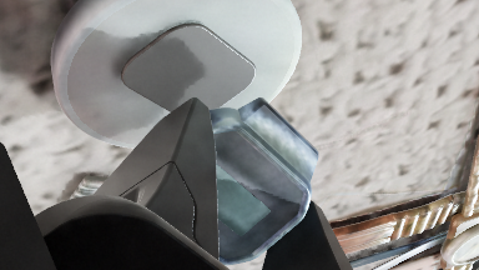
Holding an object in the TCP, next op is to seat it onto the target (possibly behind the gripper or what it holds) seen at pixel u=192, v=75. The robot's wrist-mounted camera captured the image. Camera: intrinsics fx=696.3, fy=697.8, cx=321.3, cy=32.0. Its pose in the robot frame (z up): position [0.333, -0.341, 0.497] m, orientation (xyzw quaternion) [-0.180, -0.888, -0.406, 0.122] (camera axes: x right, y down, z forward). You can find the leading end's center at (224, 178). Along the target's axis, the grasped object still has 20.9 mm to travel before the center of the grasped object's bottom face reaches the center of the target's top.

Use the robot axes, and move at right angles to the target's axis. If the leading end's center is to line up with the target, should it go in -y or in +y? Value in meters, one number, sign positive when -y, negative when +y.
0.0117
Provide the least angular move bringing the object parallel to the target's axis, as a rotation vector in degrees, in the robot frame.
[-22, 1, 0]
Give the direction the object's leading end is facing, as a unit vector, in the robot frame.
[0.02, 0.37, -0.93]
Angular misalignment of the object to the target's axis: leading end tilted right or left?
right
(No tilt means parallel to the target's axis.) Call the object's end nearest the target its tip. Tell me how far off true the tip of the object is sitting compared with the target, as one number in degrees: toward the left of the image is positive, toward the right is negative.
-2°
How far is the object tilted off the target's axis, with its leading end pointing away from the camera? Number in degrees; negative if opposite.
22
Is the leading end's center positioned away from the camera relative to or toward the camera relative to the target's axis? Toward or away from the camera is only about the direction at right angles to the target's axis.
away
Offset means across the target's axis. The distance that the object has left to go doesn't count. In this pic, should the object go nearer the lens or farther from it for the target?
Nearer
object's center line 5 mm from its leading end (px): (228, 192)
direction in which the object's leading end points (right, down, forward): [-0.28, -0.39, 0.88]
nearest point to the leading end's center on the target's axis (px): (217, 148)
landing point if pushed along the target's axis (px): (200, 107)
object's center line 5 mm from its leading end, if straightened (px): (231, 197)
